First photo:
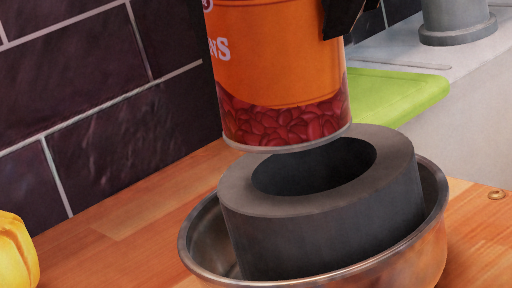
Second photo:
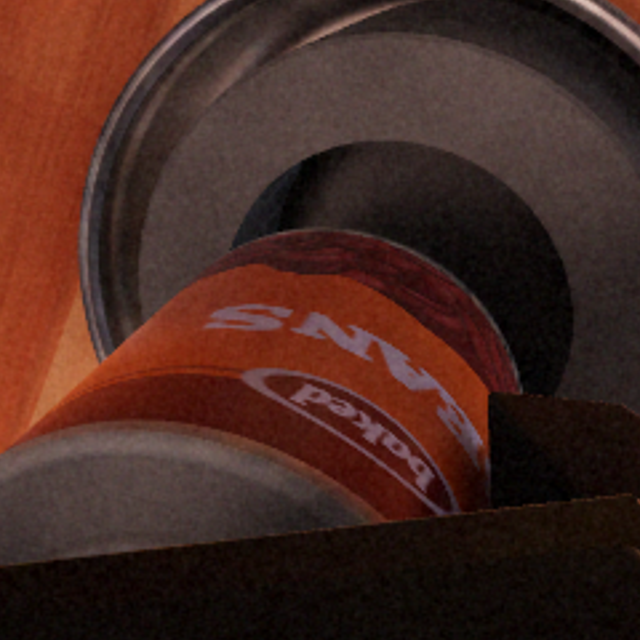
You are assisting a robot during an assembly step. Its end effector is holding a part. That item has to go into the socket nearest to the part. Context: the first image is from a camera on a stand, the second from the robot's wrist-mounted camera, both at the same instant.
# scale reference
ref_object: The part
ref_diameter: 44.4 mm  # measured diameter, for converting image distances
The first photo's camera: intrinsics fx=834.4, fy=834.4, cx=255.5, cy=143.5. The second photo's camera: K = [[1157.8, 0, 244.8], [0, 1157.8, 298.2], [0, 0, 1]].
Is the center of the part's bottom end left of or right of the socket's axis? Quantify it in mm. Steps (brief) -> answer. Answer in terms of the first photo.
Leading end at (287, 128), socket at (313, 164)
Gap along the axis ≈ 17.2 mm
Pushed straight in, it lands at (298, 173)
Its miss has a component of 16.1 px left
Scale that way ≈ 2.85 px/mm
Offset = 16.1 / 2.85 = 5.6 mm
=> 5.6 mm left
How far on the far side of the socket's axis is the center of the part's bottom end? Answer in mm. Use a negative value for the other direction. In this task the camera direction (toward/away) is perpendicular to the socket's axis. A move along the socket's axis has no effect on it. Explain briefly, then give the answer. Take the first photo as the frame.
The first photo: leading end at (287, 128), socket at (313, 164)
The second photo: leading end at (330, 410), socket at (389, 314)
Let g be the gap along the axis, d the offset away from the first photo's camera, and s the offset to the right in the first photo
s ≈ -5.6 mm
In the first photo it looks 14.0 mm out along the axis: 0.91 g + 0.41 d = 14.0
In the second photo it looks 0.5 mm across the axis (right is positive): -0.86 d + 0.5 s = 0.5
Solving: g = 17.1 mm, d = -3.8 mm
=> -3.8
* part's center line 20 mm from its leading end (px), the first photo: (280, 72)
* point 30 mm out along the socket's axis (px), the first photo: (294, 86)
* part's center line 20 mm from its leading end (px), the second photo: (294, 481)
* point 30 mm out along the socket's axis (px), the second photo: (325, 410)
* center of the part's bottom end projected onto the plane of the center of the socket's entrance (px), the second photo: (366, 356)
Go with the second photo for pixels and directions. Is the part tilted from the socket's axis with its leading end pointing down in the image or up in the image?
down
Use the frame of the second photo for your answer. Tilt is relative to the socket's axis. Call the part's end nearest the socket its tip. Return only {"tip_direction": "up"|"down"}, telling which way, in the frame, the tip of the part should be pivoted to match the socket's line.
{"tip_direction": "up"}
